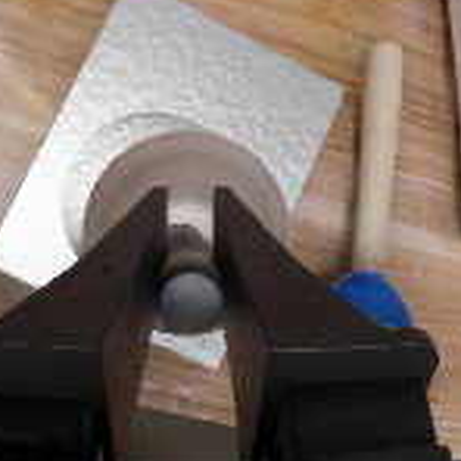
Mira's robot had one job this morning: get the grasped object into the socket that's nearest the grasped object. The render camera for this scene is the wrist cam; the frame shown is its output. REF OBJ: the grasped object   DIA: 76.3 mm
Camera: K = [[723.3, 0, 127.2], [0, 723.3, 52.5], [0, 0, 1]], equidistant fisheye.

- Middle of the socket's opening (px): [155, 205]
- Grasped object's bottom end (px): [186, 233]
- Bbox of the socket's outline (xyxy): [60, 111, 245, 297]
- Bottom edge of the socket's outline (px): [155, 298]
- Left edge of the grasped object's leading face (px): [82, 232]
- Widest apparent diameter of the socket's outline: 187 px
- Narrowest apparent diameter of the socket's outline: 184 px
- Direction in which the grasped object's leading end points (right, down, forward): [0.08, 0.15, 0.99]
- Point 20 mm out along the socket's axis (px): [163, 206]
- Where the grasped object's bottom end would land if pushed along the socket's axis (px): [170, 229]
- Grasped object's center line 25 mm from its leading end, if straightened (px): [202, 237]
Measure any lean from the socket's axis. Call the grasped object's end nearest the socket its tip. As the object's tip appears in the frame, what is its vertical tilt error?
Tip tilted up
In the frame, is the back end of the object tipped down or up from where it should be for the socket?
down
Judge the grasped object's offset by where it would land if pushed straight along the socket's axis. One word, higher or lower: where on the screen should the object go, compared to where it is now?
higher
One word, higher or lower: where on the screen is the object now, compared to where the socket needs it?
lower
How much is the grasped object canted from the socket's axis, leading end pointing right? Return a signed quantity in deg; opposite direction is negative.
+12
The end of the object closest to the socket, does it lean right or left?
It leans right.
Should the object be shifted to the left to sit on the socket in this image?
Yes
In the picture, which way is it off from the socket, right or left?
right
